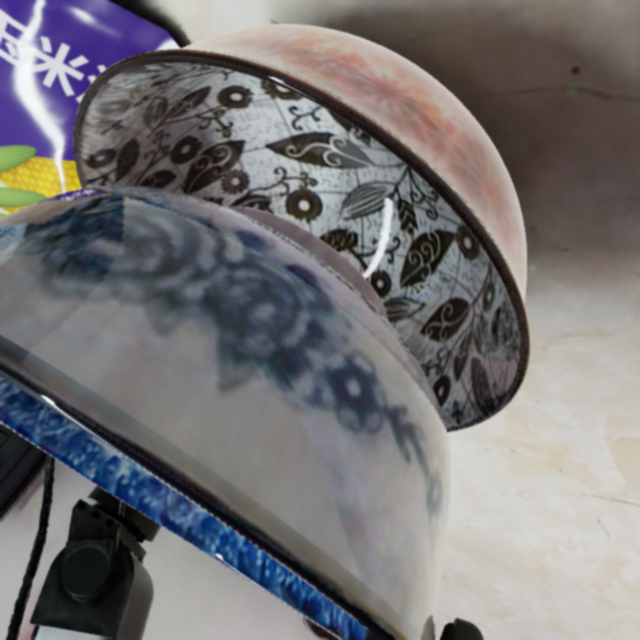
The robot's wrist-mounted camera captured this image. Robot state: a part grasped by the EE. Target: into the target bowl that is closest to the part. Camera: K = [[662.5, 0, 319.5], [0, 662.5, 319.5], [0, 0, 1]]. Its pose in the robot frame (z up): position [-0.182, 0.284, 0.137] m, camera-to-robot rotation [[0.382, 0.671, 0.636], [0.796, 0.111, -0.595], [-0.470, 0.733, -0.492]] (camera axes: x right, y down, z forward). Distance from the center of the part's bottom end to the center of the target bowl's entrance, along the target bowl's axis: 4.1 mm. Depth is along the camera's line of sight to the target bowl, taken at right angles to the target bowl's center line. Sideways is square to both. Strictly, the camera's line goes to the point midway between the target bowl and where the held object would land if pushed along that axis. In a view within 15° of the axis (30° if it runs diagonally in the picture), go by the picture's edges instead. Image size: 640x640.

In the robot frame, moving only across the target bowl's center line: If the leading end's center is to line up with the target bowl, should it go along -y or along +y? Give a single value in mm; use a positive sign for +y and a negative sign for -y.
-9.4
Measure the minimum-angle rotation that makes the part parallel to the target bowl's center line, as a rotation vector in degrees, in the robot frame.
[-4, -4, 0]
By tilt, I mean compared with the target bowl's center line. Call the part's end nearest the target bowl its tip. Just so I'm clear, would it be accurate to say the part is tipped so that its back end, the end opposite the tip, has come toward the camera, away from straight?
No
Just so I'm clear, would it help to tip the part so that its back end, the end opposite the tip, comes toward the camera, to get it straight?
Yes
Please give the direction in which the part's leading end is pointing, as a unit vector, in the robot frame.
[-0.07, 0.08, -0.99]
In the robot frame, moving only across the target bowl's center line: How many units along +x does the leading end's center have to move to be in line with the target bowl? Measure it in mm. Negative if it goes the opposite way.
5.8
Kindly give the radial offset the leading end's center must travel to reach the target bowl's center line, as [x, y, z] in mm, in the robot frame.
[5.8, -9.4, 0.0]
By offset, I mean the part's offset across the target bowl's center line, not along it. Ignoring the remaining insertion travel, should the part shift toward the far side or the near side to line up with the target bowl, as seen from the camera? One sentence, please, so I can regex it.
It should shift toward the far side.
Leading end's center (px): (295, 283)
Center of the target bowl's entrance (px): (282, 285)
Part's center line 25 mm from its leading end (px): (232, 373)
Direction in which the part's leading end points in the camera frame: [0.50, -0.77, 0.40]
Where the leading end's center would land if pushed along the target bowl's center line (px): (304, 270)
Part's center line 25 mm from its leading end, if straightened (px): (235, 370)
